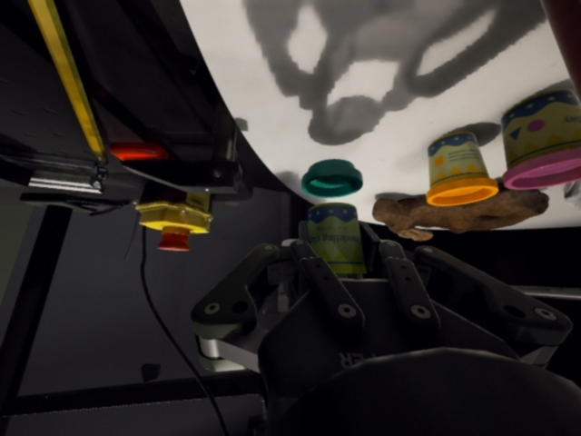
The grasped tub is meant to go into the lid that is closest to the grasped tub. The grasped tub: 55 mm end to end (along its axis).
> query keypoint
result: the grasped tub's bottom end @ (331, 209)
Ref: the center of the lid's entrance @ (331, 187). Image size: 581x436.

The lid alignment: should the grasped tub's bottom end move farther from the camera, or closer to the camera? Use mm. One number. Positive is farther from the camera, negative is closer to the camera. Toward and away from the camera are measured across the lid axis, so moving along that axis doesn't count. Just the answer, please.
5.9
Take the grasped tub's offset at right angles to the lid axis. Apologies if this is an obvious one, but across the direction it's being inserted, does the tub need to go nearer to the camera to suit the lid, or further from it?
further
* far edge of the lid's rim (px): (331, 196)
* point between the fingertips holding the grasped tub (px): (330, 231)
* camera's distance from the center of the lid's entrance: 18.2 cm
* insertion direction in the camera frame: [0.02, -0.97, 0.25]
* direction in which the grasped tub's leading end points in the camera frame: [0.01, -0.97, 0.25]
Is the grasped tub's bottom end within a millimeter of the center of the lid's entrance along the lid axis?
no
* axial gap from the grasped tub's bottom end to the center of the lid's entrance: 20.7 mm
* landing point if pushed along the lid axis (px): (331, 185)
